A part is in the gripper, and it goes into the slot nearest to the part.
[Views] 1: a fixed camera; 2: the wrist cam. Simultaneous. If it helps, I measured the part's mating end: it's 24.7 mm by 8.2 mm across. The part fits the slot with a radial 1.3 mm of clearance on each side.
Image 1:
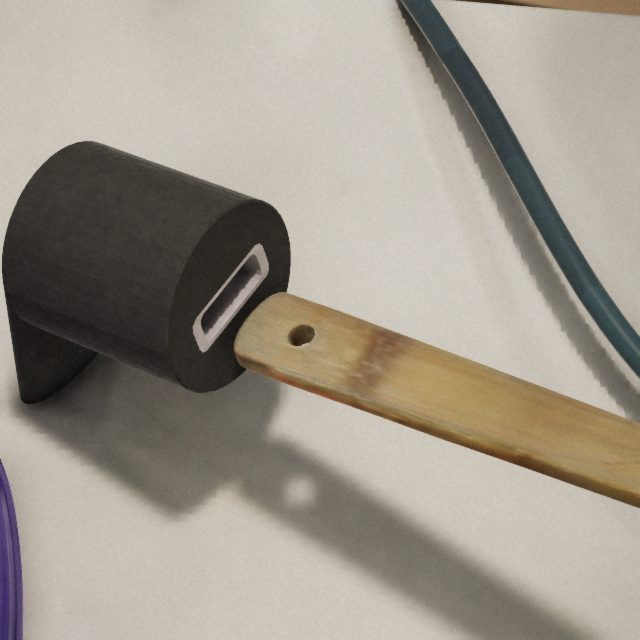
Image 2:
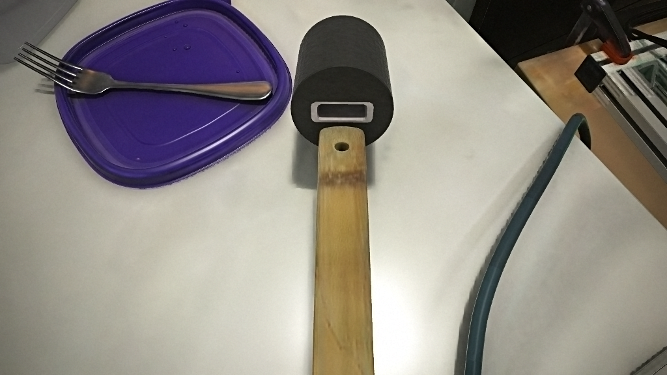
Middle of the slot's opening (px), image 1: (231, 297)
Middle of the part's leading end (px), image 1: (249, 324)
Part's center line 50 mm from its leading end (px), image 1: (396, 379)
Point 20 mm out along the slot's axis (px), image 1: (289, 319)
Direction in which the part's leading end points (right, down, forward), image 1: [-0.81, -0.29, 0.51]
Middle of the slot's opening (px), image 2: (342, 112)
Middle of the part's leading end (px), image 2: (341, 130)
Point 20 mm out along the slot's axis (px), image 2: (342, 135)
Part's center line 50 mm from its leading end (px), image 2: (341, 194)
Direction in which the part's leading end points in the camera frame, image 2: [0.01, -0.70, 0.71]
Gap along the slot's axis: 3.3 mm
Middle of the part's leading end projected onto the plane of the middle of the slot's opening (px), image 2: (341, 127)
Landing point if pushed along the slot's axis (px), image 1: (239, 320)

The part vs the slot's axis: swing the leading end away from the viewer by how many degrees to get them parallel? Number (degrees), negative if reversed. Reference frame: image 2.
-1.1

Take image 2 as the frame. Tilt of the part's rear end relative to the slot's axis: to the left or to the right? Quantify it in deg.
Right, 0.3°

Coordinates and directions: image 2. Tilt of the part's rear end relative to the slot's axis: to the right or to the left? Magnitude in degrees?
Right, 0.3°

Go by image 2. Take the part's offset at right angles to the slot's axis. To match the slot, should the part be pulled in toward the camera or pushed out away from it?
Pulled in

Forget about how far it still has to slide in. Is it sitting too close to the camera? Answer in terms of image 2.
No
